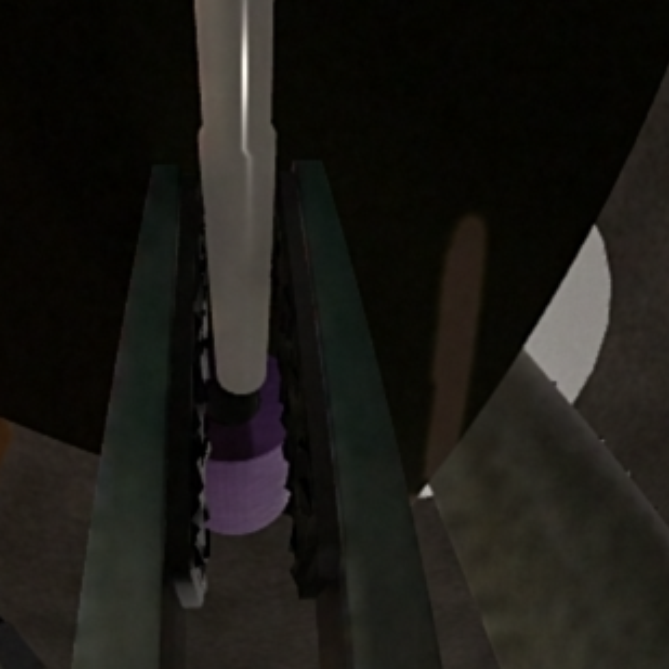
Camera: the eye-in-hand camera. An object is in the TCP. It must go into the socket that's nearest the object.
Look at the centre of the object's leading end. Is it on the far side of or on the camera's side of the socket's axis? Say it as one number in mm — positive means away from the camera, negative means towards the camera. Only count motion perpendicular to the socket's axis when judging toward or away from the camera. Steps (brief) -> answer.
Leading end at [241, 375], socket at [230, 400]
Gap along the axis ≈ 3.3 mm
Pushed straight in, it lands at [241, 385]
Its miss has a component of 14.8 px away from the camera
Scale that way ≈ 4.13 px/mm
Offset = 14.8 / 4.13 = 3.6 mm
Answer: 3.6
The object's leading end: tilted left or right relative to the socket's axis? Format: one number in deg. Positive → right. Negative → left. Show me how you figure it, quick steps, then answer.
Leading end at [241, 375]
50 mm back along its center line: [238, 187]
If it were straight, that would be at [238, 164]
The difference has a component of 0.9 px left
At about 7.33 px/mm, that's 0.9 / 7.33 = 0.1 mm
Its tail end leans asin(0.1 / 50) = 0° that way
Answer: 0
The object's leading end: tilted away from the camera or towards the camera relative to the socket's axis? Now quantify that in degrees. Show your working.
Leading end at [241, 375]
50 mm back along its center line: [238, 187]
If it were straight, that would be at [238, 164]
The difference has a component of 20.8 px towards the camera
At about 4.29 px/mm, that's 20.8 / 4.29 = 4.8 mm
Its tail end leans asin(4.8 / 50) = 6° that way, so its leading end points away from the camera
Answer: Away, 6°
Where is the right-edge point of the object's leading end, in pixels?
[265, 375]
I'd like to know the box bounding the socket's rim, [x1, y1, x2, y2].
[203, 378, 257, 422]
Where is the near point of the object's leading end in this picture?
[242, 397]
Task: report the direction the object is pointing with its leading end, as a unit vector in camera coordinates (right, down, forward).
[0.03, 0.68, 0.73]
